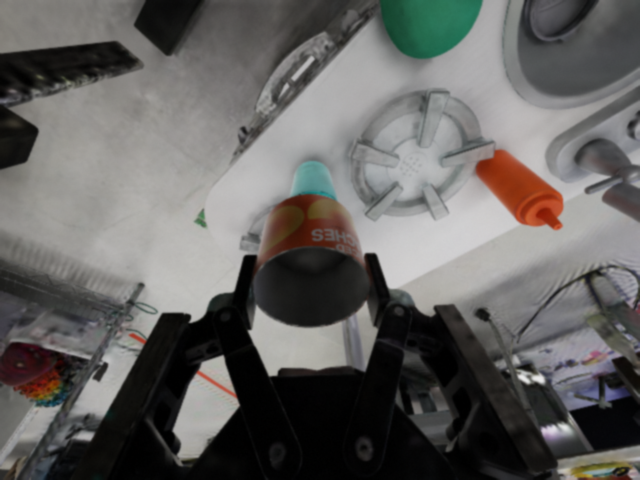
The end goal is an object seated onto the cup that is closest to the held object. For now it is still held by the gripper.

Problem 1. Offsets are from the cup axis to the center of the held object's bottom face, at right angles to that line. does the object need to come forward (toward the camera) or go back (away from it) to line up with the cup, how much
back, 12.9 mm
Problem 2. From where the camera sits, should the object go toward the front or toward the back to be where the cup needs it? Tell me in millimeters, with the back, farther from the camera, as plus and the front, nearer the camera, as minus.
+12.9 mm
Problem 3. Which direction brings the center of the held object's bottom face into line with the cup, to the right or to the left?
Right
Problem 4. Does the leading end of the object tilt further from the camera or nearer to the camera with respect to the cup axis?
Further
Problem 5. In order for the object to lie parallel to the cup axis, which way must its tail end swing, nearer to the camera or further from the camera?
Further
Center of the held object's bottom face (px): (309, 234)
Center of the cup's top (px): (313, 215)
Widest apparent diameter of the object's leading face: 91 px
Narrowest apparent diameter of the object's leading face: 74 px
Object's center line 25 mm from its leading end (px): (310, 256)
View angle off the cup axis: 36 degrees
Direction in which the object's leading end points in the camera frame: [-0.05, -0.60, 0.80]
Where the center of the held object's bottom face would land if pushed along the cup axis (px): (309, 202)
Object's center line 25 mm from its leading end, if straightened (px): (310, 258)
